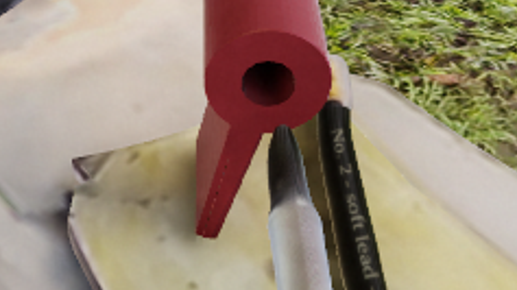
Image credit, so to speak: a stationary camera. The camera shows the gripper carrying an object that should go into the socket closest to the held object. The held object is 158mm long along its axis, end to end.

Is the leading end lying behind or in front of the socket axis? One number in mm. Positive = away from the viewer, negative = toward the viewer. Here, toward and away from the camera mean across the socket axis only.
-2
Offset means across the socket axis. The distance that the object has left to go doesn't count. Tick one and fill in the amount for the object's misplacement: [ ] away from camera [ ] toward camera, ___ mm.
Toward camera, 2 mm
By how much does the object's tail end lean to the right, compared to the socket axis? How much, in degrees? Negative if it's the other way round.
0
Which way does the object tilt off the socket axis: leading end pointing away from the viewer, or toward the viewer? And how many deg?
Toward, 9 deg
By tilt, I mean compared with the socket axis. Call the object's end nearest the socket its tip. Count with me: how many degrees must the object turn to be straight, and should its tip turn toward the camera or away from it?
9 degrees, away from the camera.
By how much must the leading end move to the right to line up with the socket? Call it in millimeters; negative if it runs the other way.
-2
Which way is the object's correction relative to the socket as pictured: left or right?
Left
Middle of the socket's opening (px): [268, 84]
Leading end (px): [282, 129]
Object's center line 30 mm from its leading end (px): [296, 250]
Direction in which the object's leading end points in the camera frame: [-0.01, -0.68, 0.73]
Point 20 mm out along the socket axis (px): [273, 141]
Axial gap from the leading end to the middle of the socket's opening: 19 mm
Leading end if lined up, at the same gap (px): [273, 136]
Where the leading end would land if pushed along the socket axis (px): [276, 77]
